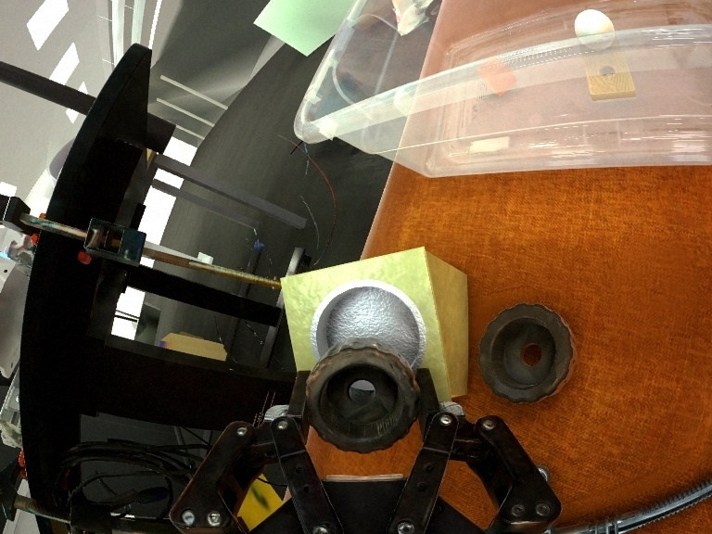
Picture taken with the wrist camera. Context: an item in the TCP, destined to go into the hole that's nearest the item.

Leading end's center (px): [362, 386]
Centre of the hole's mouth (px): [366, 339]
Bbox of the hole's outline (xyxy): [316, 286, 419, 390]
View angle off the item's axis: 18°
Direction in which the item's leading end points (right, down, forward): [0.04, 0.06, 1.00]
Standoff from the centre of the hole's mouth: 9 mm
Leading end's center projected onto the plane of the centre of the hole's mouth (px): [366, 382]
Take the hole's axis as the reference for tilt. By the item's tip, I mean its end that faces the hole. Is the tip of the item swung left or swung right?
It's swung left.
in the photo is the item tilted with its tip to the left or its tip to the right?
left
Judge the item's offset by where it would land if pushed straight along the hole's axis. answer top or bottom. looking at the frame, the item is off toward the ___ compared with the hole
bottom
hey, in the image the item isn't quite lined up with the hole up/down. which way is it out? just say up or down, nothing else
down
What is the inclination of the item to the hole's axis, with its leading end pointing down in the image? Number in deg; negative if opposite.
0
